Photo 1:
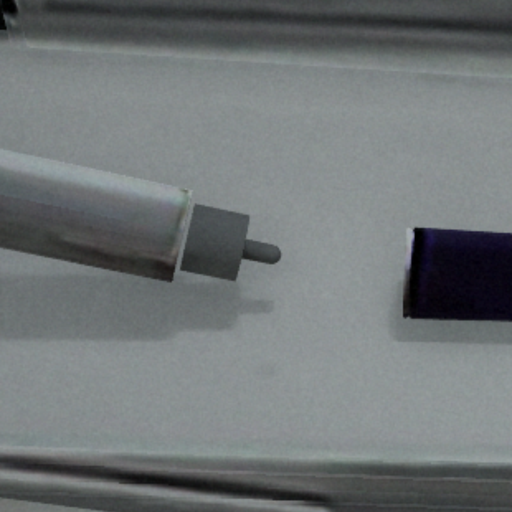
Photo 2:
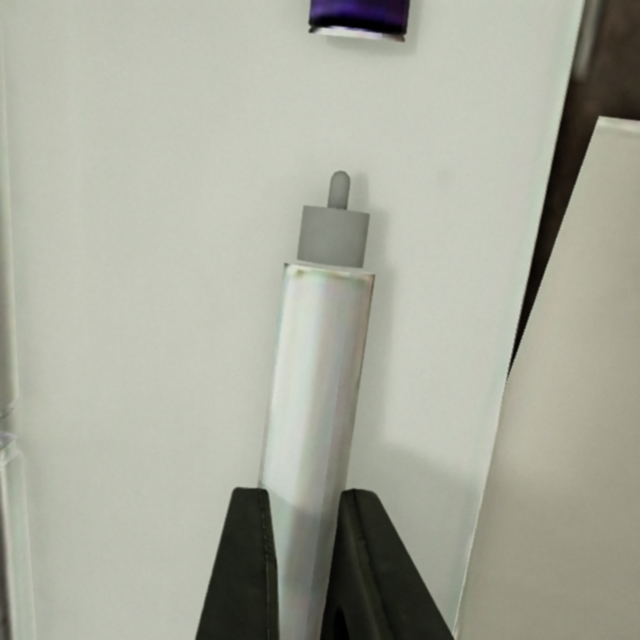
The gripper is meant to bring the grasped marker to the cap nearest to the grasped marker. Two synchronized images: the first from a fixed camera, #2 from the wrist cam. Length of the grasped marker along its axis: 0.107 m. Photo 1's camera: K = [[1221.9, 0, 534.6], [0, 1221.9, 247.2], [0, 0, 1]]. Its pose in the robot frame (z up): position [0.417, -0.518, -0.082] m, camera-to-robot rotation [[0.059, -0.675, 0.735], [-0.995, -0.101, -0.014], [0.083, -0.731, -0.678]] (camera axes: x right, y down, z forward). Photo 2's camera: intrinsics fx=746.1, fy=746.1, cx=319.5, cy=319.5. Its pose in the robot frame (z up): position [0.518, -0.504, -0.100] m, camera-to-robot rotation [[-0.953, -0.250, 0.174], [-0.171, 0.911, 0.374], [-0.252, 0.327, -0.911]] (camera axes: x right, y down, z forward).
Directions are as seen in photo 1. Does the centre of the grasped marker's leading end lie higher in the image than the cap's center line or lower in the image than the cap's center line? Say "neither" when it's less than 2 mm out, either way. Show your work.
Leading end at (281, 256), cap at (405, 272)
Gap along the axis ≈ 17.1 mm
Pushed straight in, it lands at (405, 262)
Its miss has a component of 10.3 px up in the image
Scale that way ≈ 7.14 px/mm
Offset = 10.3 / 7.14 = 1.4 mm
=> neither
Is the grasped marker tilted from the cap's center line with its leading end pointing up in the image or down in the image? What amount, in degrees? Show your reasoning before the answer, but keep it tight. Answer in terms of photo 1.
Leading end at (281, 256)
30 mm back along its center line: (54, 209)
If it were straight, that would be at (58, 246)
The difference has a component of 36.1 px up in the image
At about 7.45 px/mm, that's 36.1 / 7.45 = 4.8 mm
Its rear end leans asin(4.8 / 30) = 9° that way, so its leading end points down in the image
=> 9° down
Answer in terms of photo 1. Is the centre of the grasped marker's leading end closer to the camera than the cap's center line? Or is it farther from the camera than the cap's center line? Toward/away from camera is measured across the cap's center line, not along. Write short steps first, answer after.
Photo 1: leading end at (281, 256), cap at (405, 272)
Photo 2: leading end at (341, 170), cap at (356, 37)
Let g be the gap along the axis, d the offset away from photo 1's camera, and s the offset downward in photo 1
s ≈ -1.4 mm
In photo 1 it looks 17.2 mm out along the axis: 1.0 g - 0.03 d = 17.2
In photo 2 it looks -0.1 mm across the axis (right is positive): -0.56 d + 0.83 s = -0.1
Solving: g = 17.1 mm, d = -1.9 mm
=> closer
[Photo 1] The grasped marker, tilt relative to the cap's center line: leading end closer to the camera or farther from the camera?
farther
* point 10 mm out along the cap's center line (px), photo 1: (334, 269)
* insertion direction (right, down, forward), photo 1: [1.00, 0.05, 0.07]
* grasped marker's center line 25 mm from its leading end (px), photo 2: (318, 349)
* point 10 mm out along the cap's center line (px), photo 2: (348, 115)
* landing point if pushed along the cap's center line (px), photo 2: (355, 37)
